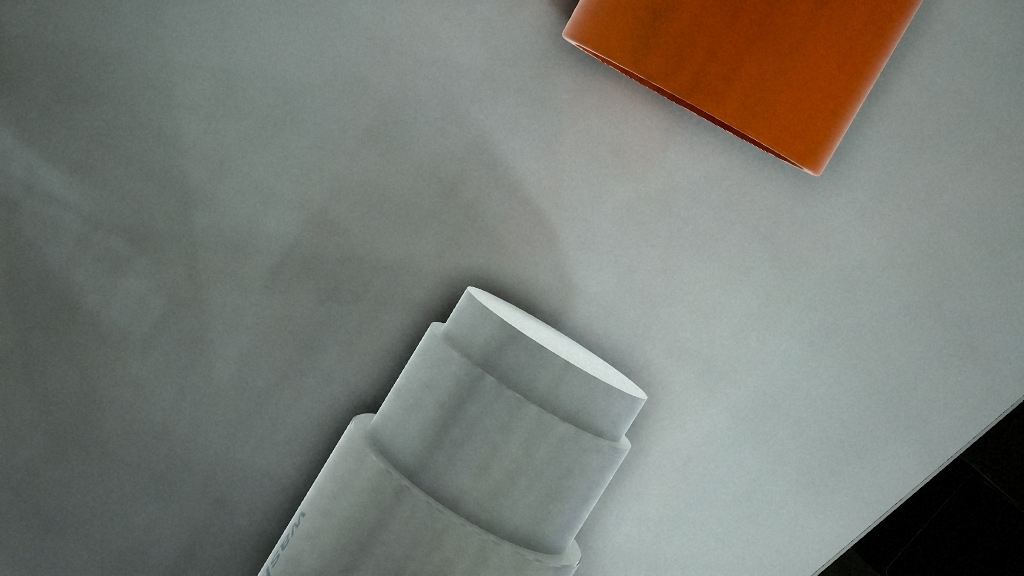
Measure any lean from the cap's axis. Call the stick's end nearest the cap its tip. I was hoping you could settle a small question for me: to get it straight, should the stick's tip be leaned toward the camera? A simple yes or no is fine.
Yes
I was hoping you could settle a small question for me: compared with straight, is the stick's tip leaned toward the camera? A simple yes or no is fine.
No
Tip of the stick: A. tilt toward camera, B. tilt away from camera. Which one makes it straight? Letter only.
A
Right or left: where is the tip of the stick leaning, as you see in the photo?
right
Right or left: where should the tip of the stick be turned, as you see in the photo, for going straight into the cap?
left
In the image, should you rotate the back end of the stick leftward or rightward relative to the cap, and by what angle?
Rightward, 2°
